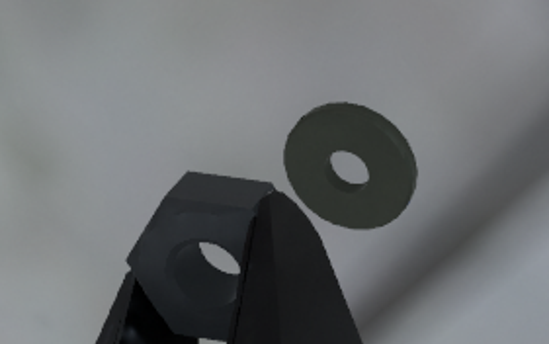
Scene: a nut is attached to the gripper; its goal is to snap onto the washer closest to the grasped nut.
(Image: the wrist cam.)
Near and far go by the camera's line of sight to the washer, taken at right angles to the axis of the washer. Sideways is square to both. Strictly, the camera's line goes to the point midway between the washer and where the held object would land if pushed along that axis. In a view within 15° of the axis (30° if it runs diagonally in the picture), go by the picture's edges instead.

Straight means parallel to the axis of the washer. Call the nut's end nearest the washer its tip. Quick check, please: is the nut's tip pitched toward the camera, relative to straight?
No

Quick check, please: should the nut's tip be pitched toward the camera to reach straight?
Yes

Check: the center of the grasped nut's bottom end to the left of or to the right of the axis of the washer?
left

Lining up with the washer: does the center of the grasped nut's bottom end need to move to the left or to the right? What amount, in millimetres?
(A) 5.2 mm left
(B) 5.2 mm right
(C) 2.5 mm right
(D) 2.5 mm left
B

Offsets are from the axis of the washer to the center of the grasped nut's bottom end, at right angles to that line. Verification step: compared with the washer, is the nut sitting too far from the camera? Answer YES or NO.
NO

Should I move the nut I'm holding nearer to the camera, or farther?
I should move it farther.

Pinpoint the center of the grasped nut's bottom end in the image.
(232, 241)

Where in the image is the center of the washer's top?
(346, 172)

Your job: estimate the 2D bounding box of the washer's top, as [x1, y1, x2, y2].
[282, 109, 411, 231]

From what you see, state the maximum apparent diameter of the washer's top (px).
139

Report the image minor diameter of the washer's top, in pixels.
111

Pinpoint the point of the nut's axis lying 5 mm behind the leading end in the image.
(216, 263)

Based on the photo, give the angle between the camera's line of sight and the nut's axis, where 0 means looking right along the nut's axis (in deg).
32.7

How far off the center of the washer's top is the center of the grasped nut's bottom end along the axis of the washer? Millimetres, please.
22.0 mm

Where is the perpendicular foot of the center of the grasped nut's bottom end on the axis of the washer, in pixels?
(269, 277)

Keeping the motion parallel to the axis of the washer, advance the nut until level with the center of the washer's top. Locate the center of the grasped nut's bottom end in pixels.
(313, 140)
